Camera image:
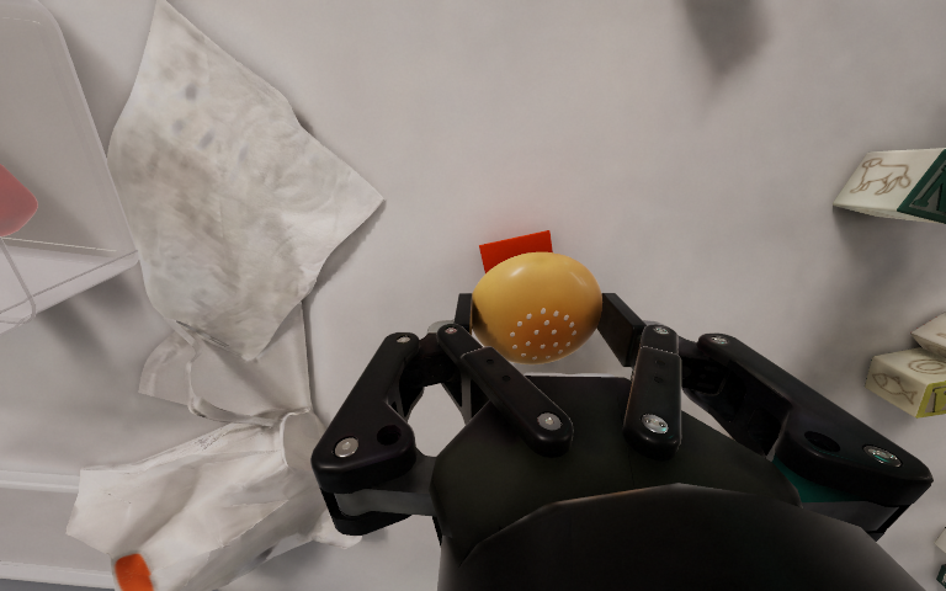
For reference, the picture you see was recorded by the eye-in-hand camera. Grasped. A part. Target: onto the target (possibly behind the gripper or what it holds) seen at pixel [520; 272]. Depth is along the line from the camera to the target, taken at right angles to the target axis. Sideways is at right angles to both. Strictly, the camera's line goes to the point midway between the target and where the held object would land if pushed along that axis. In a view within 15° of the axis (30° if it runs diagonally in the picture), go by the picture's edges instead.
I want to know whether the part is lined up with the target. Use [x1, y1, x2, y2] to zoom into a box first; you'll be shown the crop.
[400, 180, 650, 430]
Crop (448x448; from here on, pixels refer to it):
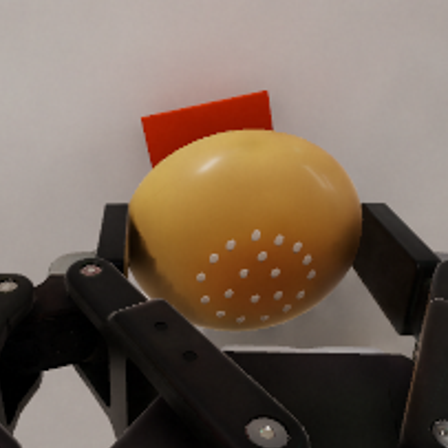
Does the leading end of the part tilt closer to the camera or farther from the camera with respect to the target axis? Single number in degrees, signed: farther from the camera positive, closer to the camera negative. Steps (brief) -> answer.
Leading end at [239, 234]
10 mm back along its center line: [244, 254]
If it were straight, that would be at [243, 249]
The difference has a component of 5.5 px farther from the camera
At about 2.92 px/mm, that's 5.5 / 2.92 = 1.9 mm
Its tail end leans asin(1.9 / 10) = 11° that way, so its leading end points closer to the camera
=> -11
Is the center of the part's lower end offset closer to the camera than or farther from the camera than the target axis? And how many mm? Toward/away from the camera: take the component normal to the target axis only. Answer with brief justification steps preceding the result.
Leading end at [239, 234], target at [214, 166]
Gap along the axis ≈ 8.1 mm
Pushed straight on, it lands at [235, 224]
Its miss has a component of 61.2 px farther from the camera
Scale that way ≈ 2.83 px/mm
Offset = 61.2 / 2.83 = 21.6 mm
=> Farther, 21.6 mm
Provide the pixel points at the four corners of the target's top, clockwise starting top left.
[139, 117], [269, 88], [285, 212], [166, 235]
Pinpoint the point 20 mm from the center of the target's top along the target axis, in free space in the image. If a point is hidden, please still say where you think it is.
[221, 189]
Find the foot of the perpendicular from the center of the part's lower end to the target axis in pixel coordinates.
[217, 175]
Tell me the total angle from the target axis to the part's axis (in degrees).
11°
